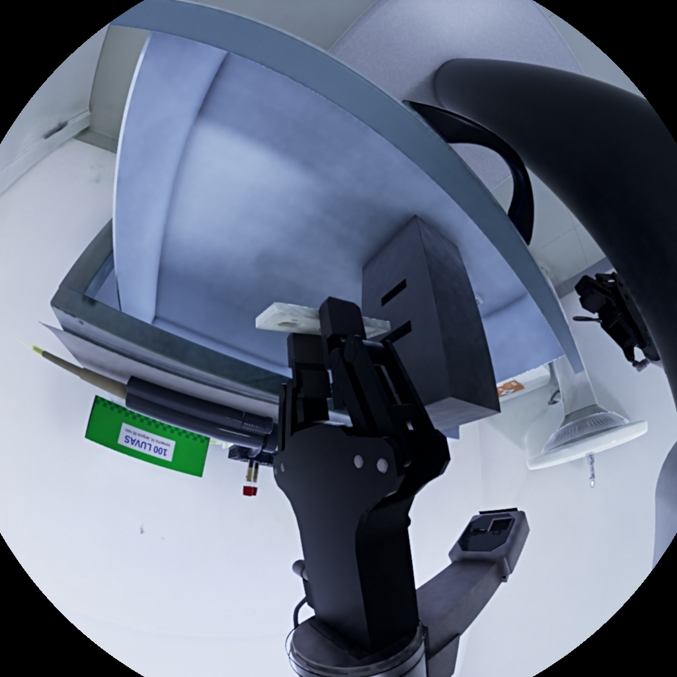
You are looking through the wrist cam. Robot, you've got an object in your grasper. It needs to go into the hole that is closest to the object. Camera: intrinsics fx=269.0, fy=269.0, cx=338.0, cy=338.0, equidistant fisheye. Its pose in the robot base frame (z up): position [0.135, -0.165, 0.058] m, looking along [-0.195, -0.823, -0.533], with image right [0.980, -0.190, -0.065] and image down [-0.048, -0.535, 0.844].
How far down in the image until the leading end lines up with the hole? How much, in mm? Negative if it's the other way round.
-3

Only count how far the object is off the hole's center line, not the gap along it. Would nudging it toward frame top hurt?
No

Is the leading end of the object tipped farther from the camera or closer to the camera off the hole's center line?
farther

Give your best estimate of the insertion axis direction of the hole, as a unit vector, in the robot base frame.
[0.74, -0.67, 0.00]

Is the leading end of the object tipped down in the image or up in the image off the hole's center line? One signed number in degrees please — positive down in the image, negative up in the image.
-11

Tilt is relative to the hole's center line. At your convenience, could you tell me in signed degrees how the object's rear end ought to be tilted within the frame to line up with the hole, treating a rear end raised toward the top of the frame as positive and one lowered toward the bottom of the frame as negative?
+11°

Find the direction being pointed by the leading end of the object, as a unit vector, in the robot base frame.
[0.65, -0.69, -0.31]

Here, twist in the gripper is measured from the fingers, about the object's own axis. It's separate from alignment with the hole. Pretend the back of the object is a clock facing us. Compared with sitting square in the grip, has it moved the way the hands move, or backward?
It has moved the way the hands move, 11°.

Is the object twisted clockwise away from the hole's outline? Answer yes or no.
Yes

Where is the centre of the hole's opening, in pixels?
(396, 334)

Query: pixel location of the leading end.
(376, 331)

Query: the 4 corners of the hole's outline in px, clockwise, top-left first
(382, 338), (410, 319), (411, 330), (382, 349)

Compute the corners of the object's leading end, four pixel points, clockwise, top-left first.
(363, 331), (390, 321), (392, 330), (363, 340)

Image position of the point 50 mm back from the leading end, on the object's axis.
(300, 320)

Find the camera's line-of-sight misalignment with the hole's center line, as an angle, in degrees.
55°

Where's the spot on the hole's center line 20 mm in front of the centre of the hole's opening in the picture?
(370, 323)

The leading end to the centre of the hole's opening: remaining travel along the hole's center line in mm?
14 mm

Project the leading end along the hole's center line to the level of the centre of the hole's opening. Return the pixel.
(395, 339)

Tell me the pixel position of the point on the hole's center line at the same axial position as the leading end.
(377, 326)

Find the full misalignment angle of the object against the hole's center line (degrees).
18°
